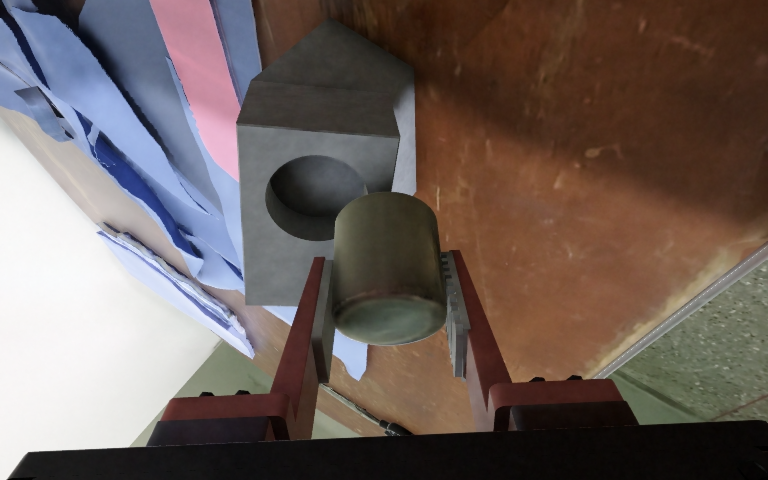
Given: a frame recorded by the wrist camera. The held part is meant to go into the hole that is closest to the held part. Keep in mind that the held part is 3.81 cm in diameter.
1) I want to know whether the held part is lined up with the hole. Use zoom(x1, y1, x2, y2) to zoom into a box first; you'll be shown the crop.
zoom(230, 40, 610, 420)
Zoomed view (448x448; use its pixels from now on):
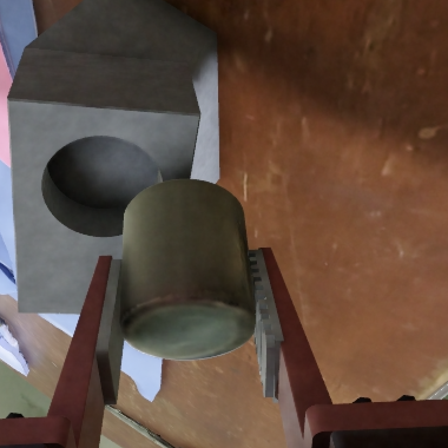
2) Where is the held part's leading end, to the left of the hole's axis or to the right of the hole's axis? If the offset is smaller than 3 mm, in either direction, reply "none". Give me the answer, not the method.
Right
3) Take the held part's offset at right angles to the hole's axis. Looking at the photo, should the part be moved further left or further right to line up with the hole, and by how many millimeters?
Further left, 25 mm
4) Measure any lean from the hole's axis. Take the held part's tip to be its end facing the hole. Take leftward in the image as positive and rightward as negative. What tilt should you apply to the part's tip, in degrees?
4°
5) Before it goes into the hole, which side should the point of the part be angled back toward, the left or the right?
It should be angled back toward the left.
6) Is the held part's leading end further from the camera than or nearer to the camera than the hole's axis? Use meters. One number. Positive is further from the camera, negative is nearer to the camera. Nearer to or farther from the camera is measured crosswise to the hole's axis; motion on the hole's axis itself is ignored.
0.006
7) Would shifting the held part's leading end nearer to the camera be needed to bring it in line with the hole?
Yes
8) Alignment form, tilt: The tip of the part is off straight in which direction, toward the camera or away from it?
The tip is off straight by 15° toward the camera.
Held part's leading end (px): (184, 217)
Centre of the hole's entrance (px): (103, 189)
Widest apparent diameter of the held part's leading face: 120 px
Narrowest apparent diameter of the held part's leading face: 75 px
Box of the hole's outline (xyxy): [41, 136, 162, 236]
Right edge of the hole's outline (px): (163, 185)
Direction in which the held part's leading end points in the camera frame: [-0.03, -0.79, 0.61]
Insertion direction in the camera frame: [-0.09, -0.61, 0.79]
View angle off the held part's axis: 51°
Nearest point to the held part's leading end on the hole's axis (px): (102, 206)
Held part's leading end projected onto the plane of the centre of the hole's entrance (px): (181, 200)
